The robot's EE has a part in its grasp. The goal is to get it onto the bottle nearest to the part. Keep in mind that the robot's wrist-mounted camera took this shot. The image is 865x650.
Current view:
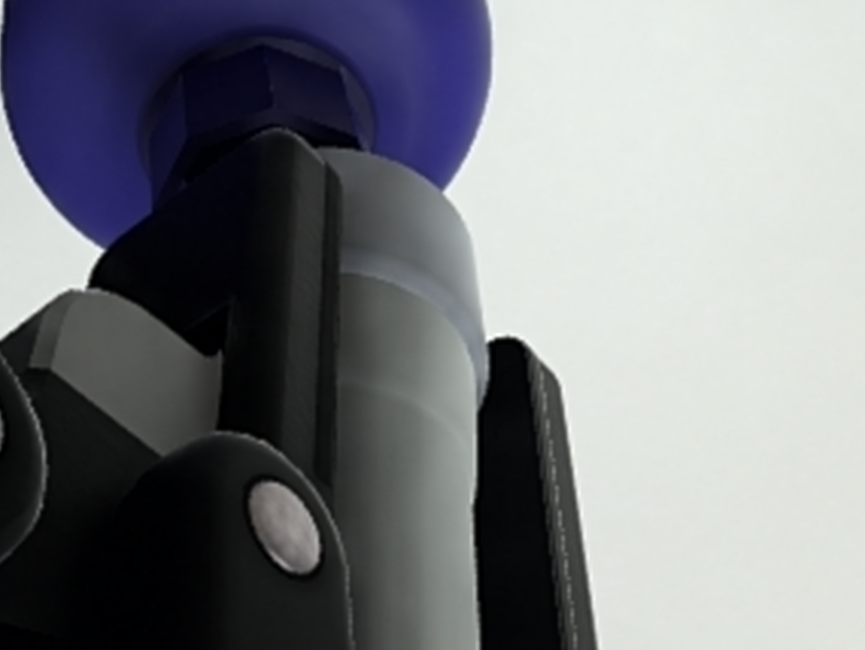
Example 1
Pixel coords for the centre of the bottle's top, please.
(269, 206)
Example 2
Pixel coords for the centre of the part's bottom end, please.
(327, 269)
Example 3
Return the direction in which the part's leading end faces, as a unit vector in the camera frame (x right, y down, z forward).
[-0.02, -0.59, 0.80]
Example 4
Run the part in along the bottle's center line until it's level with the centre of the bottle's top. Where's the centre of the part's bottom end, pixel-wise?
(322, 242)
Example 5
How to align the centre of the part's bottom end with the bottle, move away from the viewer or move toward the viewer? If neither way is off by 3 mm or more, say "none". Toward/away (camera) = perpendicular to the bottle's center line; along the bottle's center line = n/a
toward
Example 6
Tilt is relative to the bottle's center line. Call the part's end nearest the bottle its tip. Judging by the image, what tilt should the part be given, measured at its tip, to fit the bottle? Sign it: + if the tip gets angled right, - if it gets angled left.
-7°
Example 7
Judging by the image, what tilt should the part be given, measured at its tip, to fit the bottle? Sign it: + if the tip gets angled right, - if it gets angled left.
-7°
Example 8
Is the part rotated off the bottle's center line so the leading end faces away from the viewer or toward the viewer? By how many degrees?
1° away
